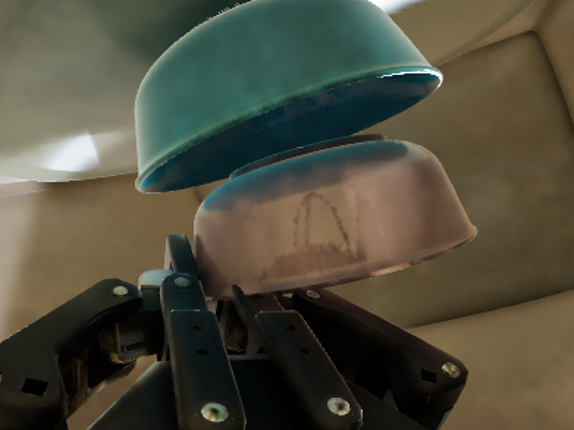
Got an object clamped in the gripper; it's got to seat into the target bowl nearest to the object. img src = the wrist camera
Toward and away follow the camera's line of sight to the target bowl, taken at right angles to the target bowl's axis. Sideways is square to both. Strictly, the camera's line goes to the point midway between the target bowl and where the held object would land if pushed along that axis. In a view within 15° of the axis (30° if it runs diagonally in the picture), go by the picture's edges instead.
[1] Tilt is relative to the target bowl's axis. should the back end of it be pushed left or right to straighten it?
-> right
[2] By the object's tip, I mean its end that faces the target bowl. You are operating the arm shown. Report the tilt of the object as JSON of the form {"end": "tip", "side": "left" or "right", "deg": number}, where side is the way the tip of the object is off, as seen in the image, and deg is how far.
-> {"end": "tip", "side": "right", "deg": 5.1}
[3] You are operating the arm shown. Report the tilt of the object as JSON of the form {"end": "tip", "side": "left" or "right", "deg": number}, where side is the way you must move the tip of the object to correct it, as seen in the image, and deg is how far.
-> {"end": "tip", "side": "left", "deg": 5.1}
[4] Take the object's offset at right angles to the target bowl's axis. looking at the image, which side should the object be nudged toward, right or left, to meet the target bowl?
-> left
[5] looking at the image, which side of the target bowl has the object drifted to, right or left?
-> right
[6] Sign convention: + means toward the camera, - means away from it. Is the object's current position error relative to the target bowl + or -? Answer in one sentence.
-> The error is -.
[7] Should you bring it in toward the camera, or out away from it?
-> In toward the camera
